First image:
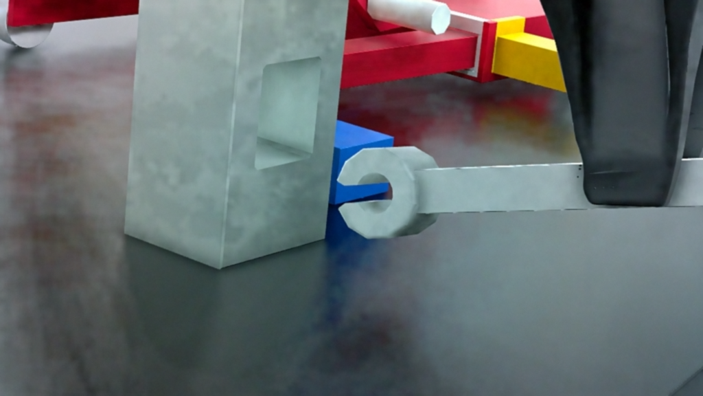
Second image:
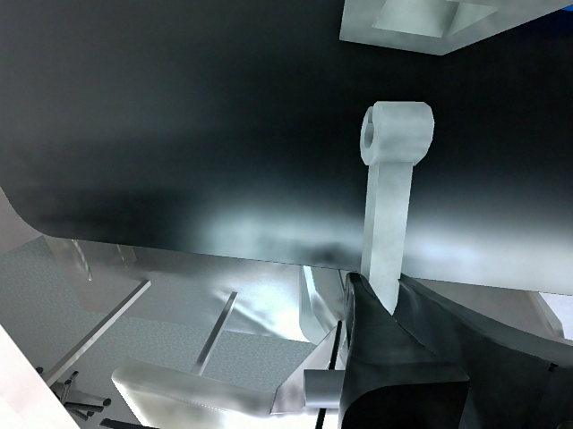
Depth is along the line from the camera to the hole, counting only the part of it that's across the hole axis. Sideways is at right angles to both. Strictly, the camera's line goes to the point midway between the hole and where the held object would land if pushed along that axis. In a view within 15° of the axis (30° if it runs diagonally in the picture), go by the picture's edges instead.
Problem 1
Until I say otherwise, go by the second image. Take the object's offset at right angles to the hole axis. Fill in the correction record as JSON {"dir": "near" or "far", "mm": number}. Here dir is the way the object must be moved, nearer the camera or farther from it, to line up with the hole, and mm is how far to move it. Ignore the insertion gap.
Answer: {"dir": "near", "mm": 19.7}
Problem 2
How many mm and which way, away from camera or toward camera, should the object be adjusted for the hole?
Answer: 19.7 mm toward the camera.
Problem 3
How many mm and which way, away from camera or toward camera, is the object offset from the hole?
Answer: 19.7 mm away from the camera.
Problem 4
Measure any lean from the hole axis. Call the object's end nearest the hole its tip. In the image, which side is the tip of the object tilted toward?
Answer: Left
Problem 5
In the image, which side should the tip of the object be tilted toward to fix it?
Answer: Right
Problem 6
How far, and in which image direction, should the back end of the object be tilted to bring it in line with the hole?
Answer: 13.6° to the left
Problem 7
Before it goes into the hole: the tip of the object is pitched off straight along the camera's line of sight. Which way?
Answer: Away from the lens
